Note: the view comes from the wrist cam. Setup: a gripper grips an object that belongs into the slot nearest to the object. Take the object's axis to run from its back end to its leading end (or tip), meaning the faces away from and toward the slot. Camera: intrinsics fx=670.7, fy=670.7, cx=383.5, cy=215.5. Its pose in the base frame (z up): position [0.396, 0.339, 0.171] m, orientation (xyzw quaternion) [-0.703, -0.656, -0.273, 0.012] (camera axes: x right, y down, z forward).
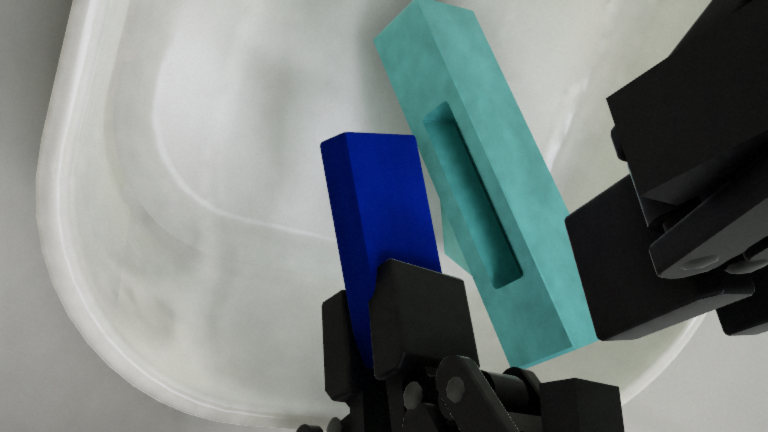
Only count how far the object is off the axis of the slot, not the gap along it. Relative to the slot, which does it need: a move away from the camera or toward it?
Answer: away
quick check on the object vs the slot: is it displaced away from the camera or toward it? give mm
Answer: toward the camera, 0.9 mm
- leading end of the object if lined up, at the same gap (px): (414, 196)
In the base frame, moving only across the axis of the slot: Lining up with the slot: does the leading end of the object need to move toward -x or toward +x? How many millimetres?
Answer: -x, 8.2 mm
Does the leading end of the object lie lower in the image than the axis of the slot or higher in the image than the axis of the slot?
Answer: lower
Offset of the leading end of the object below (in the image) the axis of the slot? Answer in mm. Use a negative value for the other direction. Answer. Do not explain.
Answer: +9.2
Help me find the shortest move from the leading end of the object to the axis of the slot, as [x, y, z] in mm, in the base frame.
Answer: [-8.2, 0.1, -4.3]
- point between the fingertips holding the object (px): (389, 279)
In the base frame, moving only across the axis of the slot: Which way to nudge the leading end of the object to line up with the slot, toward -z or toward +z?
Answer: -z
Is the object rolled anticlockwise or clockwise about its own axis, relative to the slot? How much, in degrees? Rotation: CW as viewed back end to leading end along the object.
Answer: clockwise, 15 degrees
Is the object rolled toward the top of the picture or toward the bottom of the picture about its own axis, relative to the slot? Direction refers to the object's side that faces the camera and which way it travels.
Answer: down
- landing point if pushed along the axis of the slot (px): (477, 234)
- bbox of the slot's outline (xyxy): [421, 99, 524, 290]
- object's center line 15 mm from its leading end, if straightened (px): (369, 248)
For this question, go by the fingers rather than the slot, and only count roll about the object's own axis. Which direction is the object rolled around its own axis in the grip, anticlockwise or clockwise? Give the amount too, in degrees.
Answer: clockwise, 16 degrees
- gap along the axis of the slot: 18.4 mm
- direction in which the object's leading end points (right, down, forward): [0.69, -0.06, 0.72]
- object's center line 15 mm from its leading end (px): (369, 248)
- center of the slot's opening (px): (470, 193)
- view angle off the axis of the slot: 37 degrees
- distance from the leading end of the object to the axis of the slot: 9.3 mm
